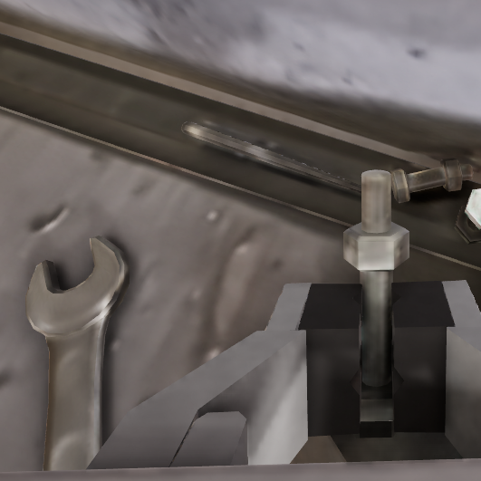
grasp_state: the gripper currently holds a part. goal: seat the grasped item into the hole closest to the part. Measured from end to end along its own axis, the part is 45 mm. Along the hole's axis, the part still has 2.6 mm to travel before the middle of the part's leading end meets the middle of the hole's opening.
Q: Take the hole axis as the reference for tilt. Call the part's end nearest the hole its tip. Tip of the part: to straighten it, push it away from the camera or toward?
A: Toward

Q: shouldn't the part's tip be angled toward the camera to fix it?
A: yes

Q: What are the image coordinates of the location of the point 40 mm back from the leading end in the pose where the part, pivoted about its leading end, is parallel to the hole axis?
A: [376, 193]

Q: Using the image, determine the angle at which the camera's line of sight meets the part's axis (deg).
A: 54°

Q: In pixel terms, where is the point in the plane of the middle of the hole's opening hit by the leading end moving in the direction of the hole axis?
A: [376, 416]

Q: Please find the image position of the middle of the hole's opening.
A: [375, 415]

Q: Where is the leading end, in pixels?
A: [376, 402]

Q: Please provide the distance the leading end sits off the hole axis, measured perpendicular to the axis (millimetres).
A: 0 mm
